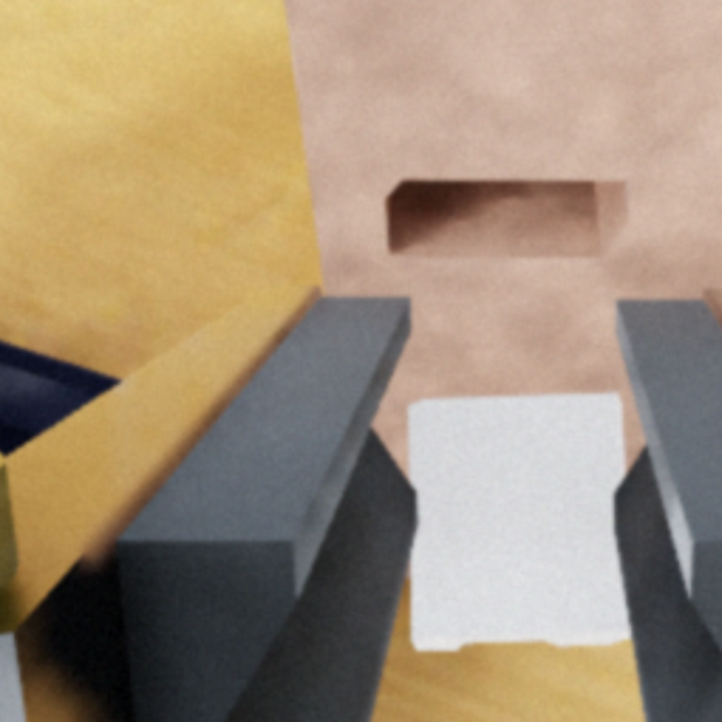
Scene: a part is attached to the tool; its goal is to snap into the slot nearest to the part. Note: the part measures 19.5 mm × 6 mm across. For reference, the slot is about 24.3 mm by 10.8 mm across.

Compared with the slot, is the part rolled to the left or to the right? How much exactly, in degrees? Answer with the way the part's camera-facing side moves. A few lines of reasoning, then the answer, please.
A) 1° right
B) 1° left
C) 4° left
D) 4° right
Across its leading end, its midline runs from [410, 411] to [621, 404]
Matched to the slot, that would run from [410, 408] to [621, 406]
So it's rolled about 4° to the left
Answer: C
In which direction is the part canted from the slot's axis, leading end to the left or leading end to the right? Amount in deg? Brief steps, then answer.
Leading end at [516, 407]
20 mm back along its center line: [522, 619]
If it were straight, that would be at [525, 594]
The difference has a component of 4.4 px to the left
At about 11.43 px/mm, that's 4.4 / 11.43 = 0.4 mm
Its back end leans asin(0.4 / 20) = 1° that way, so its leading end points to the right
Answer: 1° right
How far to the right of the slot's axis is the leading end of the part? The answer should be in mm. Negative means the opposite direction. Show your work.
Leading end at [516, 407], slot at [508, 220]
Gap along the axis ≈ 23.3 mm
Pushed straight in, it lands at [506, 221]
Its miss has a component of 2.0 px to the left
Scale that way ≈ 10.03 px/mm
Offset = 2.0 / 10.03 = 0.2 mm
Answer: -0.2
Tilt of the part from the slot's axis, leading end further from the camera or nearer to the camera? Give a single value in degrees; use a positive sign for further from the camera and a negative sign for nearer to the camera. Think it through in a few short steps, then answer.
If it were straight, the part would be seen about 52° from end-on
It's seen about 70° from end-on
Its back end leans 70 - 52 = 18° further from the camera, so its leading end points nearer to the camera
Answer: -18
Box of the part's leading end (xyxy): [410, 393, 621, 420]
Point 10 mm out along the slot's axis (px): [512, 296]
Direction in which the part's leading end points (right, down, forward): [-0.04, -0.98, 0.21]
